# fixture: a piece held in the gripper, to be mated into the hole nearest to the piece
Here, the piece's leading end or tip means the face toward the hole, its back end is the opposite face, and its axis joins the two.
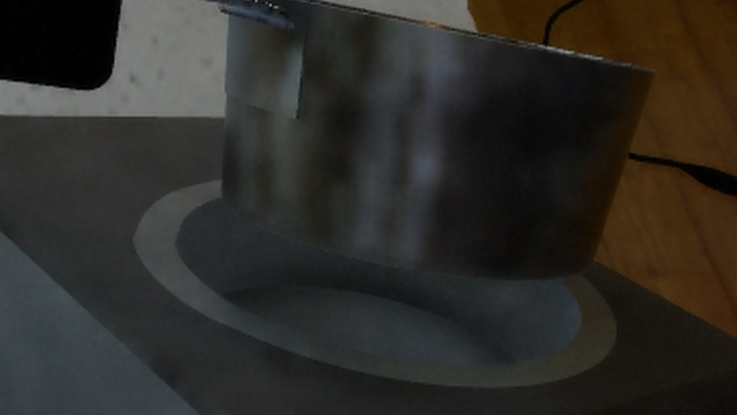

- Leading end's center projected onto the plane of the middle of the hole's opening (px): (401, 262)
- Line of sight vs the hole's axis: 69 degrees
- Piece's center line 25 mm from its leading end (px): (443, 46)

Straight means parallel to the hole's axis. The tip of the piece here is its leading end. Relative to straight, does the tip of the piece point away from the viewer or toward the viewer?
toward
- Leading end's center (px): (409, 229)
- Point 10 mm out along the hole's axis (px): (400, 197)
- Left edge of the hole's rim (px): (181, 217)

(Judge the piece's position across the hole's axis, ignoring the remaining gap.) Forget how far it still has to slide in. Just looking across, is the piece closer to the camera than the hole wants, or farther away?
farther away

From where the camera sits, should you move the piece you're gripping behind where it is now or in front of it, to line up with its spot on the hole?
In front
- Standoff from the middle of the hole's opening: 5.0 mm
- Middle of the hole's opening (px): (384, 266)

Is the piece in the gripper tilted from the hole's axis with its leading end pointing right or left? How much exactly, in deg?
Right, 3 degrees

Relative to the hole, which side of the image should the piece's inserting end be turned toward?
Left

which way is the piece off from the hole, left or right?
right

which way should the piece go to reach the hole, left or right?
left
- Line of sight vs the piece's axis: 79 degrees
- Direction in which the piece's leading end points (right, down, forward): [-0.20, 0.95, 0.23]
